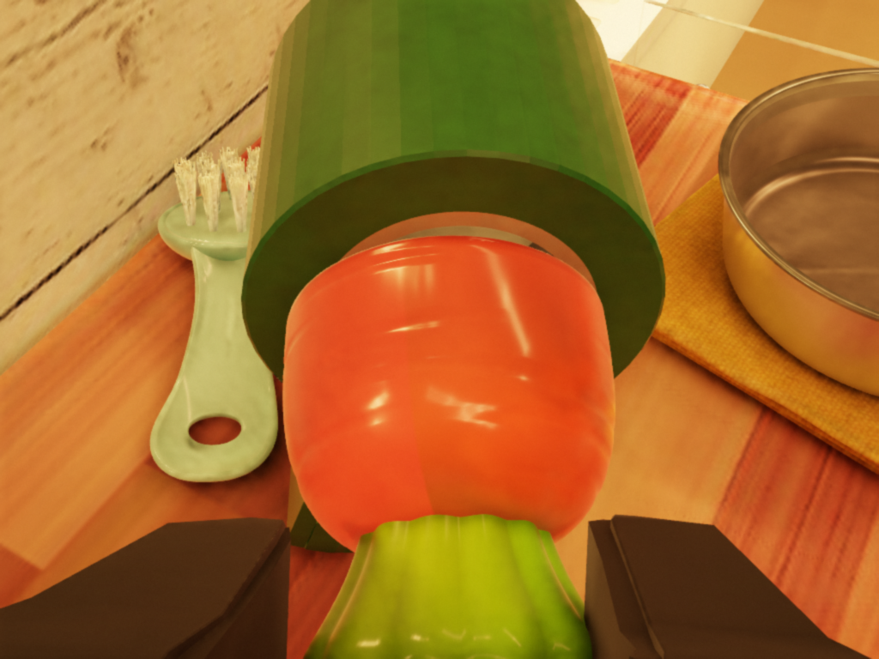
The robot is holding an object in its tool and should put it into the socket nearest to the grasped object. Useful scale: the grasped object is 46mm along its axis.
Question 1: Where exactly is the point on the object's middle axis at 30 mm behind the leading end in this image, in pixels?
[453, 584]

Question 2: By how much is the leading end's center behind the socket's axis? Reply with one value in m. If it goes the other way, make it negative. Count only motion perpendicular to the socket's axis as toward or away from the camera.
-0.025

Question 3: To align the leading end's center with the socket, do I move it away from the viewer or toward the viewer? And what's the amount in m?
Away, 0.025 m

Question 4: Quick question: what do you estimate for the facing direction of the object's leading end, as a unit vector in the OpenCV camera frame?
[-0.04, -0.87, 0.50]

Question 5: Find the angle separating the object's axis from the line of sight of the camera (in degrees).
60 deg

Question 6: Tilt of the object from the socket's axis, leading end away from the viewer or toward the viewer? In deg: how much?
Toward, 11 deg

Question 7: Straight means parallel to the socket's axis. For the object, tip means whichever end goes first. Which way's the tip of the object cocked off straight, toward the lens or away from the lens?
Toward

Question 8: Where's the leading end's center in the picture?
[441, 326]

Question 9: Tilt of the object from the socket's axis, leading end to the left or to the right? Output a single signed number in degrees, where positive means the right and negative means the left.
1

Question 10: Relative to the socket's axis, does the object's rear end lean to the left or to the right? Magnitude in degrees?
Left, 1 deg

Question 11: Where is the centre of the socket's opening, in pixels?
[454, 319]

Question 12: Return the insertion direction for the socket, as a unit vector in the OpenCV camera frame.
[-0.04, -0.76, 0.65]

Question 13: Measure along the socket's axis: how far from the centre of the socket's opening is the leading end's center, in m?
0.023 m

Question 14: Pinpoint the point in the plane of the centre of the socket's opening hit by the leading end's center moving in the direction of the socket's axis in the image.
[434, 196]
